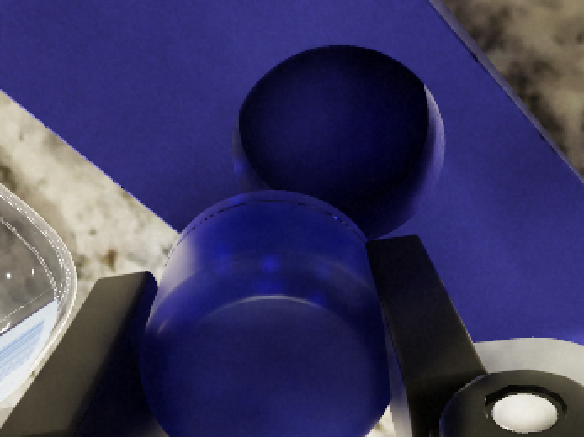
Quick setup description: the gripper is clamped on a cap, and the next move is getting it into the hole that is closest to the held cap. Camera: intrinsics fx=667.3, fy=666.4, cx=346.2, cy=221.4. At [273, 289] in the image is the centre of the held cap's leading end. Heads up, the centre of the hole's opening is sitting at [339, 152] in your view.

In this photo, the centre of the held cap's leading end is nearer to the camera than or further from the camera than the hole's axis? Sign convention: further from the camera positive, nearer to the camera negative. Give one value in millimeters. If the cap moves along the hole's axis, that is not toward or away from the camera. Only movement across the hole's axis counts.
16

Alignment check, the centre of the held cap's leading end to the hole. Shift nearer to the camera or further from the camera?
Nearer

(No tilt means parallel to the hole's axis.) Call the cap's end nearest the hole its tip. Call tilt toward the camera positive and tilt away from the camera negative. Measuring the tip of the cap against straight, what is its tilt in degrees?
-4°

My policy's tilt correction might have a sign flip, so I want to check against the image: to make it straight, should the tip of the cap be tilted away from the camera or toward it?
The tip should be tilted toward the camera.

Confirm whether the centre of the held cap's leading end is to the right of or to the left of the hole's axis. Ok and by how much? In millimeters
Left, 10 mm

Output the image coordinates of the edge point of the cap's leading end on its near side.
[266, 189]

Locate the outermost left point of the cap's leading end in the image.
[164, 295]

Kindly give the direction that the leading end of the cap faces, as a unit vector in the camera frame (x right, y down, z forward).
[-0.09, -0.39, 0.92]

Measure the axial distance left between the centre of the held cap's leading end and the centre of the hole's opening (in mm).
13 mm

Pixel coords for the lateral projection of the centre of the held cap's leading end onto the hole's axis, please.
[345, 186]

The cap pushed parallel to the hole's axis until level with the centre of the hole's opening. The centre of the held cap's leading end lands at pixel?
[275, 247]

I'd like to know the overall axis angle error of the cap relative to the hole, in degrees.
4 deg
